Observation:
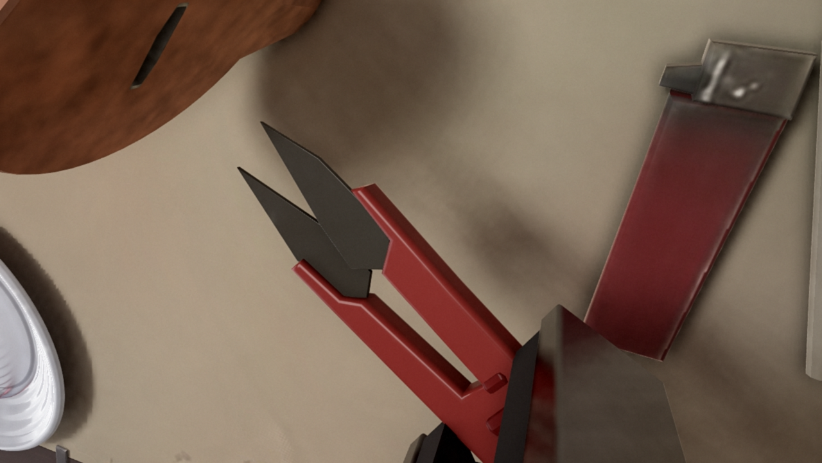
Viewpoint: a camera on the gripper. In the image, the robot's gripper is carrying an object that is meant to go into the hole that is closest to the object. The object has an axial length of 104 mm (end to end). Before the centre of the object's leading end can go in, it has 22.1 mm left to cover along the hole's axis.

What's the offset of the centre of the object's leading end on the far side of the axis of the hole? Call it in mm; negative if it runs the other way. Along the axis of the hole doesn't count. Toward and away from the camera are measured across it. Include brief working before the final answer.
Leading end at (249, 144), hole at (157, 48)
Gap along the axis ≈ 22.1 mm
Pushed straight in, it lands at (168, 58)
Its miss has a component of 15.3 px farther from the camera
Scale that way ≈ 2.44 px/mm
Offset = 15.3 / 2.44 = 6.3 mm
=> 6.3

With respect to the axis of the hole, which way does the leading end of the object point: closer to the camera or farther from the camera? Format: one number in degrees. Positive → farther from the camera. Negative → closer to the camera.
14

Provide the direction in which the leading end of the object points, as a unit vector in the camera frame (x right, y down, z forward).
[-0.69, -0.71, 0.16]
